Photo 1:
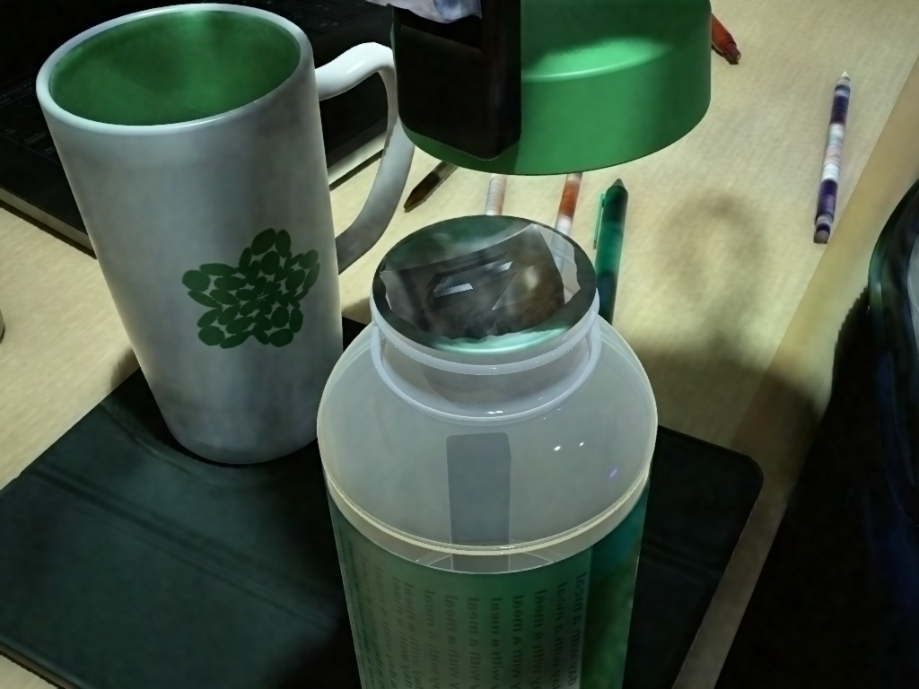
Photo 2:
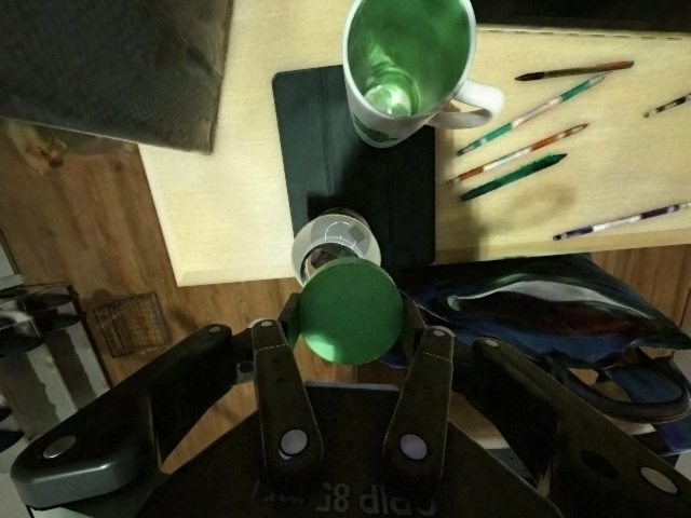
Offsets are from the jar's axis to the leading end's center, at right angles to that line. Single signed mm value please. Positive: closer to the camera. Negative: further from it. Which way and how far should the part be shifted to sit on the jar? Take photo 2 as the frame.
6.1

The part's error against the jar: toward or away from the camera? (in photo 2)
Away

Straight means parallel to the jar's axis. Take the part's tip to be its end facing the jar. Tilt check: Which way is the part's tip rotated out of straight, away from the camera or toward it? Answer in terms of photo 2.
The tip is rotated 5° away from the camera.

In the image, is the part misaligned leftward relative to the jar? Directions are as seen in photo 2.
No

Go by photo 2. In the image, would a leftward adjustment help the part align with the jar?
Yes
